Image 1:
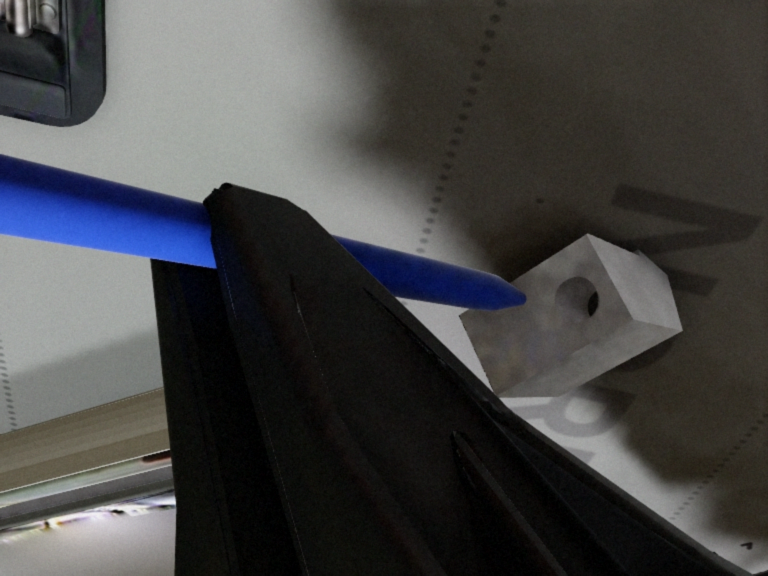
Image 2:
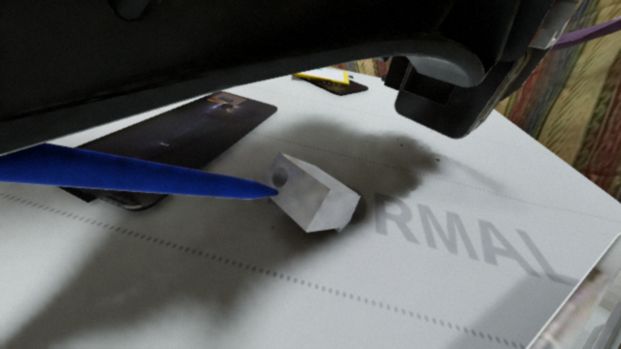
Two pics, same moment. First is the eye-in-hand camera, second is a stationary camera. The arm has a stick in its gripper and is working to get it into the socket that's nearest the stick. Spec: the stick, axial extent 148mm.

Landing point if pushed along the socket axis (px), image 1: (535, 302)
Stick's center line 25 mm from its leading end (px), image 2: (215, 185)
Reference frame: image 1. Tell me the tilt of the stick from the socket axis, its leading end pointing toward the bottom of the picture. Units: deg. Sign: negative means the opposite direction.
-0.5
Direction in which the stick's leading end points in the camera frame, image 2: [0.53, 0.16, 0.84]
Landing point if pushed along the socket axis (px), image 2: (286, 194)
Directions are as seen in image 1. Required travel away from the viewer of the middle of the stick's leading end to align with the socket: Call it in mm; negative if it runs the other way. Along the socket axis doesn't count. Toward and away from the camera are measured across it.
-7.5
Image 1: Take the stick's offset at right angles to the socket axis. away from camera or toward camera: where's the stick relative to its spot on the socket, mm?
away from camera, 7.5 mm
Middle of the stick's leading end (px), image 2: (277, 192)
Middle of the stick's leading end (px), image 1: (523, 299)
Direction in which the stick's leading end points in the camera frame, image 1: [0.59, 0.10, 0.80]
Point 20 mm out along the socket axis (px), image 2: (239, 168)
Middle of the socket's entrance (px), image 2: (279, 177)
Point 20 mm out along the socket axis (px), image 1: (527, 287)
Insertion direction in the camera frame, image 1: [0.58, 0.11, 0.81]
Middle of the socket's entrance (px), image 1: (576, 299)
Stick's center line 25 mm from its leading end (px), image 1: (451, 285)
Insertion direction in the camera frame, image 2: [0.53, 0.16, 0.83]
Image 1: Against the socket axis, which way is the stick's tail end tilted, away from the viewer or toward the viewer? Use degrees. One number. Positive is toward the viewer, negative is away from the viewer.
-0.1
